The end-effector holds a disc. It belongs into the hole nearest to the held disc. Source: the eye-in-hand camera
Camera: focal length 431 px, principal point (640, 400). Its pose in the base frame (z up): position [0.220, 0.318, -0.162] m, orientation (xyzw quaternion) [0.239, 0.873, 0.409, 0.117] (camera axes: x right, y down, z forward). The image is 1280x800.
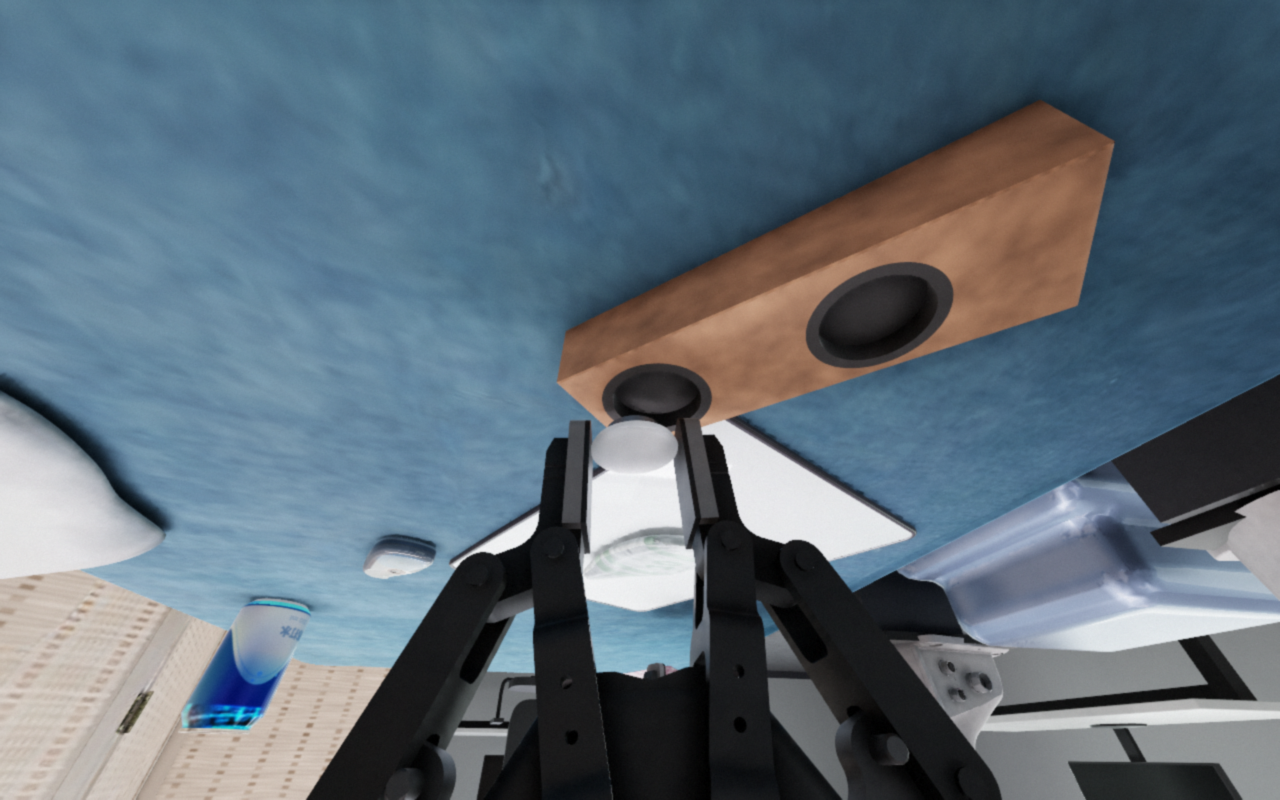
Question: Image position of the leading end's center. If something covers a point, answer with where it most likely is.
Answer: (633, 431)
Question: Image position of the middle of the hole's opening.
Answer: (656, 401)
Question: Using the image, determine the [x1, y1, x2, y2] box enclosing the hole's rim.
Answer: [612, 371, 700, 427]
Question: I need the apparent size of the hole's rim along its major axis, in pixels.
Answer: 88 px
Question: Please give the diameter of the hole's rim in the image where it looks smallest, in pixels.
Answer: 56 px
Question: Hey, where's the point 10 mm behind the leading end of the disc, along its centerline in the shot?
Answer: (634, 456)
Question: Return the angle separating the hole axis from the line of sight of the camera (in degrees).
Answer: 51°
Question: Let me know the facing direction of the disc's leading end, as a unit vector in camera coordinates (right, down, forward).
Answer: [-0.06, -0.78, 0.62]
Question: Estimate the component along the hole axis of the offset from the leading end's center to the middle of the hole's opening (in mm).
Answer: 13.8 mm
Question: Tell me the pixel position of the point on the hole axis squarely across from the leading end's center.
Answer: (657, 432)
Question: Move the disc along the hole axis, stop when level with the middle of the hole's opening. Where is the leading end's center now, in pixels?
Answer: (634, 401)
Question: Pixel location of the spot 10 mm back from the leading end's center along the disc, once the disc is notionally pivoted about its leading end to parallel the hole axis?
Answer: (632, 456)
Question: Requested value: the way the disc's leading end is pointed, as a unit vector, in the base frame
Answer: [0.05, -0.05, -1.00]
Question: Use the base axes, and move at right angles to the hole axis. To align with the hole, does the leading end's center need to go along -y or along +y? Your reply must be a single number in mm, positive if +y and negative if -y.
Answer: 4.5
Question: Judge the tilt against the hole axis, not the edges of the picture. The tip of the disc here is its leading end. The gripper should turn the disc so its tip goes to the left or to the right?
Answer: So the tip goes to the right.
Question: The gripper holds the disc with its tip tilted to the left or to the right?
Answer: The tip is tilted to the left.
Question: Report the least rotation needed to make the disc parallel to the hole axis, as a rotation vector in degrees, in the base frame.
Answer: [3, 3, 0]
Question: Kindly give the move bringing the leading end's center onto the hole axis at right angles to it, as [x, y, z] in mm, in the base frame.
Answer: [-7.0, 4.5, 0.0]
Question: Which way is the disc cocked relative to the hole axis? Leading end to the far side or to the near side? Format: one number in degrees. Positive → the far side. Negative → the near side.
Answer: -1
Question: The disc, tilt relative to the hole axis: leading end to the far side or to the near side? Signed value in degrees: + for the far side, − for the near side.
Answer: -1
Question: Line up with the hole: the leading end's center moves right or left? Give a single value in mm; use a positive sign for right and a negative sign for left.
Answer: 8.3
